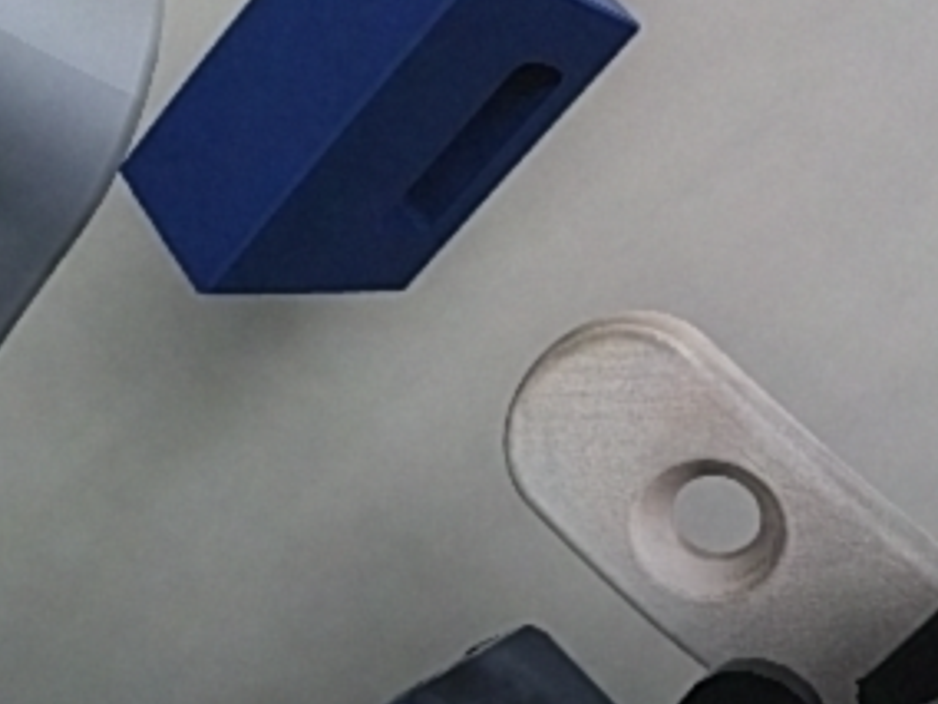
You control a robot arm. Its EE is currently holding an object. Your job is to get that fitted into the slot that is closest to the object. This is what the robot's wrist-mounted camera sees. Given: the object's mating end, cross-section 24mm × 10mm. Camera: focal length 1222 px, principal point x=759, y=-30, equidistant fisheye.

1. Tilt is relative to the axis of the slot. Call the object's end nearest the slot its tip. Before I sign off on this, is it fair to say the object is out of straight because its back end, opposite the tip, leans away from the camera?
Yes
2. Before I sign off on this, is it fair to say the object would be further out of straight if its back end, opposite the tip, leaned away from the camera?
Yes
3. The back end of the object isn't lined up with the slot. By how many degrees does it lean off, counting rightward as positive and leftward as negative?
+3.4°
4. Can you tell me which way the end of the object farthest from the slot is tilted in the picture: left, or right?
Right
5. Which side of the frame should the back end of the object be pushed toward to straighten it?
Left
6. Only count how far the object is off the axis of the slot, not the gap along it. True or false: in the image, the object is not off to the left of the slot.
False
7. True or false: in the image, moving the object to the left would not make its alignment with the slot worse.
False
